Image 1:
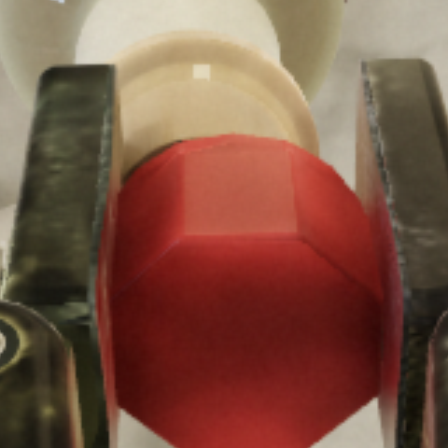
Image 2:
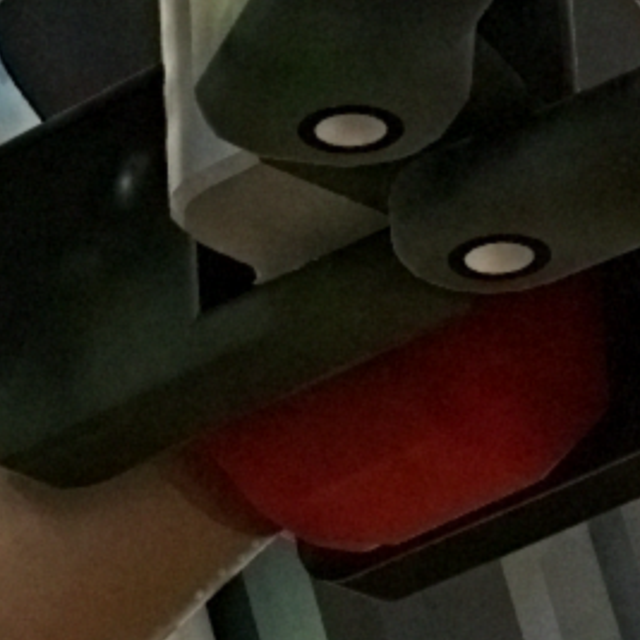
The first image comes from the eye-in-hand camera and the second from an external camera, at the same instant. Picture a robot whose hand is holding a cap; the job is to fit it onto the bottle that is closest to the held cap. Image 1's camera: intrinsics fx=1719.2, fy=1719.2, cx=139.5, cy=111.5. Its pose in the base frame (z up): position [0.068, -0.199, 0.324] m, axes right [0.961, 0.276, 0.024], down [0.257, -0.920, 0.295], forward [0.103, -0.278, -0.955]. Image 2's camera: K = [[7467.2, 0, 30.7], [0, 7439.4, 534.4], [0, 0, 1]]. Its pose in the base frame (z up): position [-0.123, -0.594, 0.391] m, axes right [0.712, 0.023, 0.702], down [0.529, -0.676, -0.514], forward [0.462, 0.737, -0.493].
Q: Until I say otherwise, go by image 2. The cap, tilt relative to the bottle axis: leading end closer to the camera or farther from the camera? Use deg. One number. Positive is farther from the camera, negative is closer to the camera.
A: +11
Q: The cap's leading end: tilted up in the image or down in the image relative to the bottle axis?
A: up
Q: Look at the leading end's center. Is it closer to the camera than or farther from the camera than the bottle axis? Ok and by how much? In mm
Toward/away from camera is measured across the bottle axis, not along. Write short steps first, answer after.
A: Image 2: leading end at (300, 367), bottle at (200, 413)
Image 1: leading end at (235, 247), bottle at (202, 227)
Let g be the gap along the axis, d the offset away from image 2's camera, and s the offset downward in image 2
s ≈ 1.3 mm
In image 2 it looks 6.6 mm out along the axis: 0.88 g + 0.47 d = 6.6
In image 1 it looks 2.6 mm across the axis (right is positive): 0.84 d + 0.54 s = 2.6
Solving: g = 6.3 mm, d = 2.3 mm
=> farther, 2.3 mm
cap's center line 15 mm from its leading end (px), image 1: (241, 354)
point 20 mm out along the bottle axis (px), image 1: (216, 316)
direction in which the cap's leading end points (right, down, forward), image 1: [0.01, -0.51, 0.86]
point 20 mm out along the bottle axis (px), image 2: (438, 240)
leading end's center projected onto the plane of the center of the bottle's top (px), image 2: (227, 420)
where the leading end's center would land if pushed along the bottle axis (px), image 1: (230, 222)
